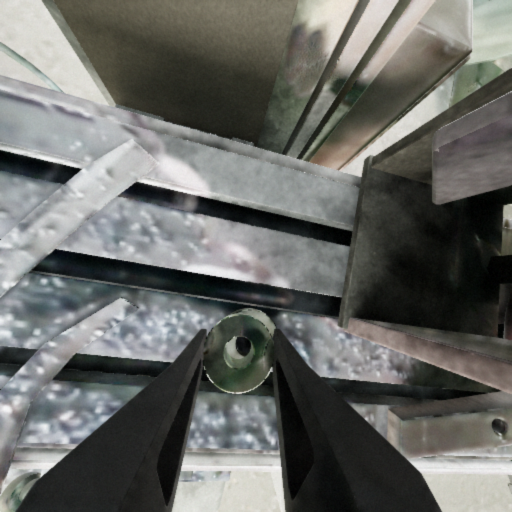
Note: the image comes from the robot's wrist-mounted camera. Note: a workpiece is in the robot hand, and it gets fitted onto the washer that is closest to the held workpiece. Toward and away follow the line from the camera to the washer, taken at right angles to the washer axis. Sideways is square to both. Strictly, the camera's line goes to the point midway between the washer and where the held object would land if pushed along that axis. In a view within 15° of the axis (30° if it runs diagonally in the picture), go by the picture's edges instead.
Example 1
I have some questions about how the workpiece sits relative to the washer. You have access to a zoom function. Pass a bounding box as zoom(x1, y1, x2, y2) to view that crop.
zoom(160, 290, 300, 430)
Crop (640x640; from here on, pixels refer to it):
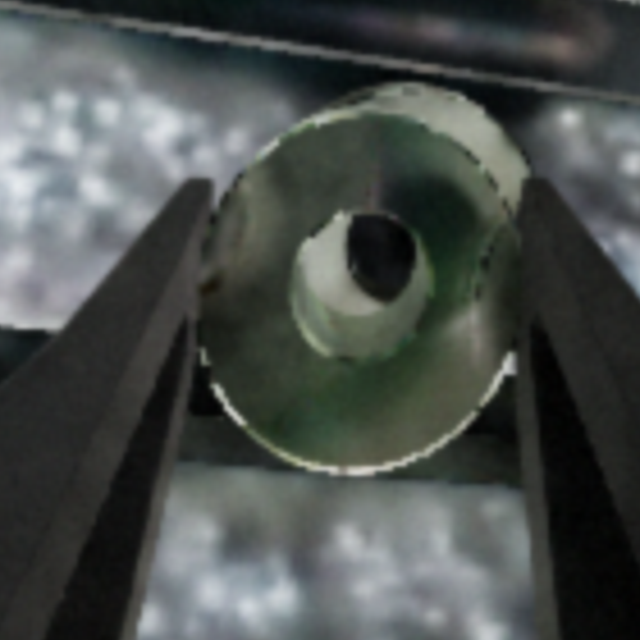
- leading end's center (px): (359,252)
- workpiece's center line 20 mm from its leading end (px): (362,283)
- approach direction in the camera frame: [-0.18, 0.10, 0.98]
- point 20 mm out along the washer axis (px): (426,293)
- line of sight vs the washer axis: 20°
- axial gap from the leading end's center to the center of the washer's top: 8.8 mm
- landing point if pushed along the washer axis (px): (354,232)
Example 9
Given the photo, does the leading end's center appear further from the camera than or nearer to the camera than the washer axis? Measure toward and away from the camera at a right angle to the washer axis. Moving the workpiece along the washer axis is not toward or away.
nearer
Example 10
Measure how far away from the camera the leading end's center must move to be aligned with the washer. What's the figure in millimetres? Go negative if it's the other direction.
4.5
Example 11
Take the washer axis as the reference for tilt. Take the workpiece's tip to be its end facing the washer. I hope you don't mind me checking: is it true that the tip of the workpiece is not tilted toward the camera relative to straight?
Yes
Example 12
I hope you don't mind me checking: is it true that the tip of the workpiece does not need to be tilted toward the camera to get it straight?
No
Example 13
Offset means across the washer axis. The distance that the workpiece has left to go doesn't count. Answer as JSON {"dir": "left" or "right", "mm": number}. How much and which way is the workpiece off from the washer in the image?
{"dir": "left", "mm": 6.7}
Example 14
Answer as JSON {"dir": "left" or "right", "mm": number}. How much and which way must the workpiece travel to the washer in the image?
{"dir": "right", "mm": 6.7}
